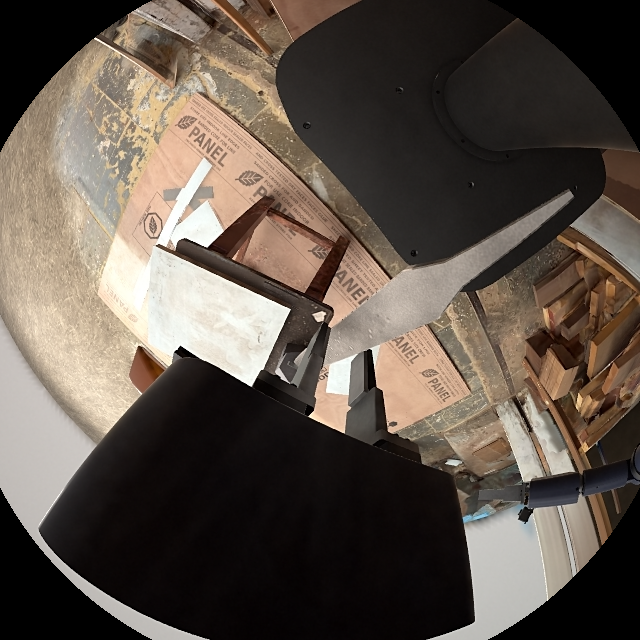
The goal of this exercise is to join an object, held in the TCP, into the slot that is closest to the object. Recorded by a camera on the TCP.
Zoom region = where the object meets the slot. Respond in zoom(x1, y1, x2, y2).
zoom(240, 320, 340, 420)
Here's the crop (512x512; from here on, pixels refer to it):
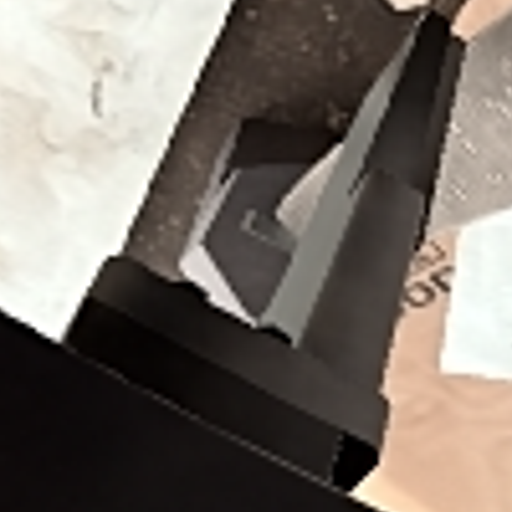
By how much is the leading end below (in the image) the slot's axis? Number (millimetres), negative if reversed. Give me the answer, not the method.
+0.6
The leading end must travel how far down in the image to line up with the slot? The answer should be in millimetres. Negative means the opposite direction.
-0.6
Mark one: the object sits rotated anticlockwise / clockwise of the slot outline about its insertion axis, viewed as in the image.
clockwise
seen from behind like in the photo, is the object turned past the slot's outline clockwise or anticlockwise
clockwise
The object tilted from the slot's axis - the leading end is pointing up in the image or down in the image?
Up
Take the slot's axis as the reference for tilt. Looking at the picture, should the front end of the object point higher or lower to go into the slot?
lower
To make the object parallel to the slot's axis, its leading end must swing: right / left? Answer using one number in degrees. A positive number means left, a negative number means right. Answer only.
+0.3
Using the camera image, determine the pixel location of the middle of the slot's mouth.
[289, 241]
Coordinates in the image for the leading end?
[299, 238]
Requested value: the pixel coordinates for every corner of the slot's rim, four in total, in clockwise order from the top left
[255, 213], [331, 253], [323, 269], [247, 228]
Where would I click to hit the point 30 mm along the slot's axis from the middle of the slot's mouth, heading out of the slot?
[313, 223]
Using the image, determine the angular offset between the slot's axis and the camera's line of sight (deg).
14.8°
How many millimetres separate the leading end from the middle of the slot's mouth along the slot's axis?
Hard to tell when looking along the axis: about 0 to 31 mm. A look from the side would help.
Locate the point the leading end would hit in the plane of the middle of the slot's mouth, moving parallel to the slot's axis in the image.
[291, 243]
